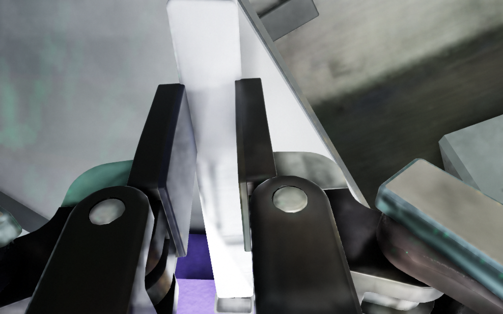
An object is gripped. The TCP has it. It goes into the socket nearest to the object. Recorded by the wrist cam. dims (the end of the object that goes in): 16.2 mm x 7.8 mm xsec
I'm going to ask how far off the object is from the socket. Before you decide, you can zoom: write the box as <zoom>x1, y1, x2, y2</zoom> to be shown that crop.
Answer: <zoom>150, 154, 310, 314</zoom>
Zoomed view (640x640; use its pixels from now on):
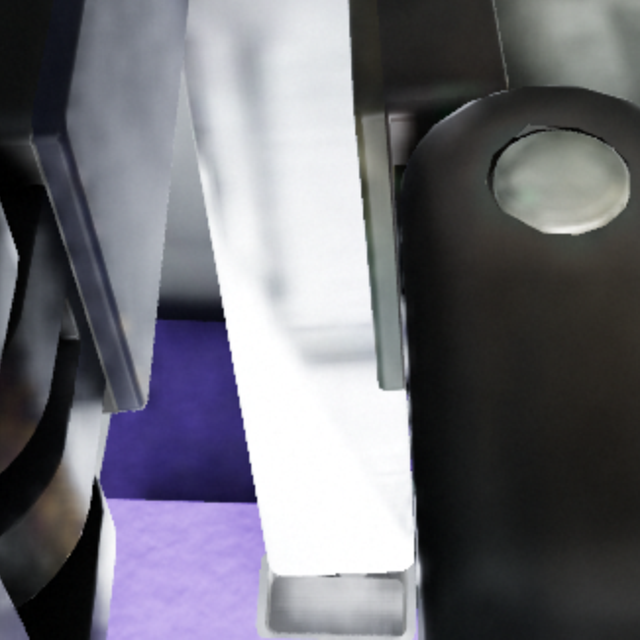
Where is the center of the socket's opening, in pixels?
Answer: [337, 596]
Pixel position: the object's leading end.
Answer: [344, 545]
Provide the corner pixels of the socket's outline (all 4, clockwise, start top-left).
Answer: [269, 556], [408, 560], [406, 637], [264, 633]
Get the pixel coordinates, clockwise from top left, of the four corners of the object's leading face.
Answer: [276, 519], [410, 509], [415, 573], [275, 583]
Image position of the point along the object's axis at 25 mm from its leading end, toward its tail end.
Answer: [331, 416]
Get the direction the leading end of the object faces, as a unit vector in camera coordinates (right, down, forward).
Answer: [0.03, 0.78, 0.63]
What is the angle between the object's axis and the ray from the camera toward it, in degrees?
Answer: 29.6
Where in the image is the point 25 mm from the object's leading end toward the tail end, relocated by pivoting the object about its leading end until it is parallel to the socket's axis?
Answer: [348, 486]
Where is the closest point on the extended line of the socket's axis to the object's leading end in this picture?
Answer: [338, 565]
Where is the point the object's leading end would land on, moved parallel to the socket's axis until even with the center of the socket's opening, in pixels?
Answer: [342, 577]
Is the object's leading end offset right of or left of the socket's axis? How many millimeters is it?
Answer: 0.6 mm right
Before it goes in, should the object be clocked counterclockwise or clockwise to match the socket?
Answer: clockwise
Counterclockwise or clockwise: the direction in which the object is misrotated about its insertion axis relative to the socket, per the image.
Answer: counterclockwise
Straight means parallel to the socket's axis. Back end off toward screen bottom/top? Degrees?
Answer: Toward screen top, 16.7°
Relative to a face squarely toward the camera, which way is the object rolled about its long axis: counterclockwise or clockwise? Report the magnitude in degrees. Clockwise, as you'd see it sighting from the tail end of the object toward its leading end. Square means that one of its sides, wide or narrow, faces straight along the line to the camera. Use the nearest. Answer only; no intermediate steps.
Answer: 3.8° clockwise
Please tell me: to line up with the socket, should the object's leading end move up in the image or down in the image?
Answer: down
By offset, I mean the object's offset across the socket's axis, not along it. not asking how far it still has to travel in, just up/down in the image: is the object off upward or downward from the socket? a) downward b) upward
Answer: b
